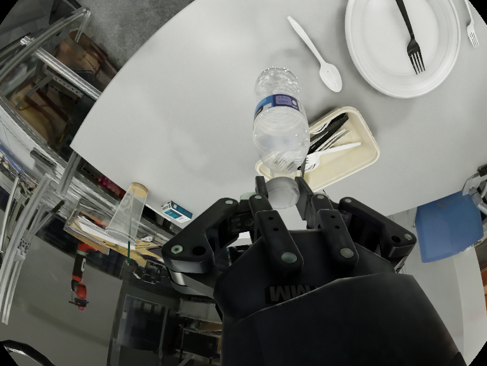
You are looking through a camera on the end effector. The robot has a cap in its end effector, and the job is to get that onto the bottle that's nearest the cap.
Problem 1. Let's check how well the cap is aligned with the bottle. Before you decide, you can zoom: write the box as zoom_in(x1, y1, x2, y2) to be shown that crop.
zoom_in(220, 140, 320, 240)
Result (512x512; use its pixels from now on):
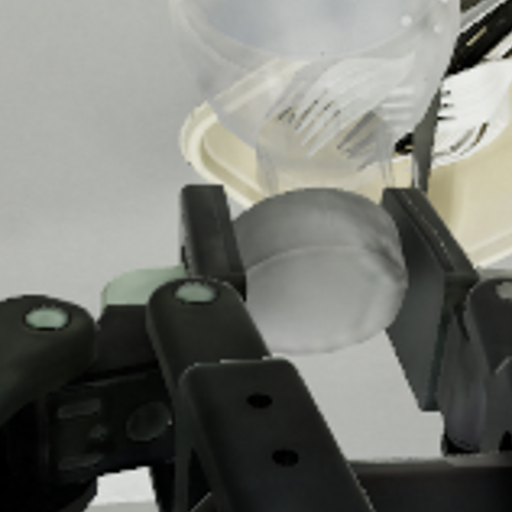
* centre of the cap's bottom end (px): (307, 246)
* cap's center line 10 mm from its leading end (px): (314, 295)
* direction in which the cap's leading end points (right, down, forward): [0.00, -0.76, 0.65]
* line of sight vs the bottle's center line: 50 deg
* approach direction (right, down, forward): [0.09, -0.79, 0.61]
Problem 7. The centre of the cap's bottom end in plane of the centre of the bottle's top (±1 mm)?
no
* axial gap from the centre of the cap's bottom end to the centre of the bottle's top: 14.6 mm
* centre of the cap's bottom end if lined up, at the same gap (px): (329, 255)
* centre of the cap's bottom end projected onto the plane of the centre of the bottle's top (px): (305, 177)
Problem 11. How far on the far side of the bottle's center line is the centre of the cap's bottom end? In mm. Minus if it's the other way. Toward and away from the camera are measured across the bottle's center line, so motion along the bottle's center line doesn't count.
-2.9
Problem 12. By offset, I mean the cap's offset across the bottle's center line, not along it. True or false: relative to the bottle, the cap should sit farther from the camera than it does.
True
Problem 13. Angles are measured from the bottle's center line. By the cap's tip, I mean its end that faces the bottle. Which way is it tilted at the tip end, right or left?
left
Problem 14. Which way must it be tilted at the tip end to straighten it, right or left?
right
